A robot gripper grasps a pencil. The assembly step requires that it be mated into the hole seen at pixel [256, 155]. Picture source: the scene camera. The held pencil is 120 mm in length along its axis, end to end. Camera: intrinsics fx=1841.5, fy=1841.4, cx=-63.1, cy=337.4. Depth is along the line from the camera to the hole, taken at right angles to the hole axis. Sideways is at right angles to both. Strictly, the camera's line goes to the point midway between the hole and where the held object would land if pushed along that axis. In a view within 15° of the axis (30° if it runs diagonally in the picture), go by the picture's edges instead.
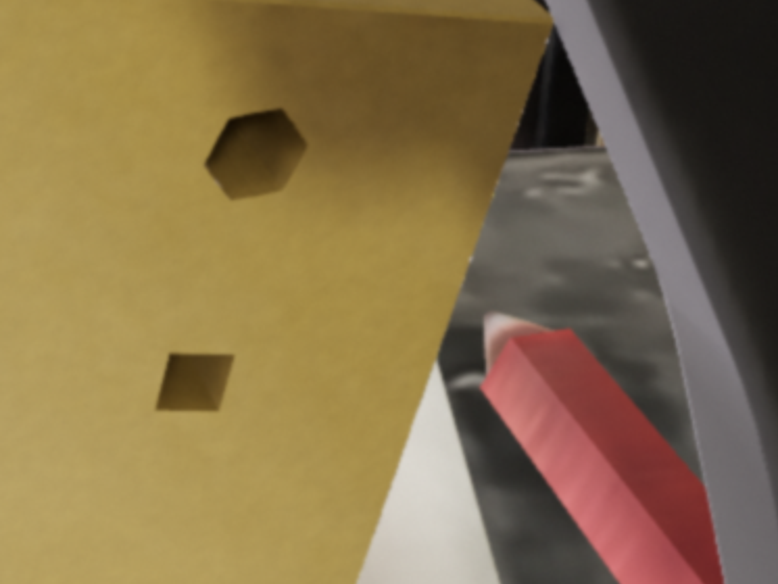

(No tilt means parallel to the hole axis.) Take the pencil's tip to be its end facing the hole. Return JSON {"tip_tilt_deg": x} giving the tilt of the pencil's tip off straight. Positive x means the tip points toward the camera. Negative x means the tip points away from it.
{"tip_tilt_deg": -9}

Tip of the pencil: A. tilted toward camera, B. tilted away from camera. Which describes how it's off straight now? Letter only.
B

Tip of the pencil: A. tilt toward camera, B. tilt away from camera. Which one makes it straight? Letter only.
A

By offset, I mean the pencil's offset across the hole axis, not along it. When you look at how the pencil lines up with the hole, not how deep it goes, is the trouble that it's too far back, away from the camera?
Yes

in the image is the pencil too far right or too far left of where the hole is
too far right

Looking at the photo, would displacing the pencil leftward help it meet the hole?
Yes

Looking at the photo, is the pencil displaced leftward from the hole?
No
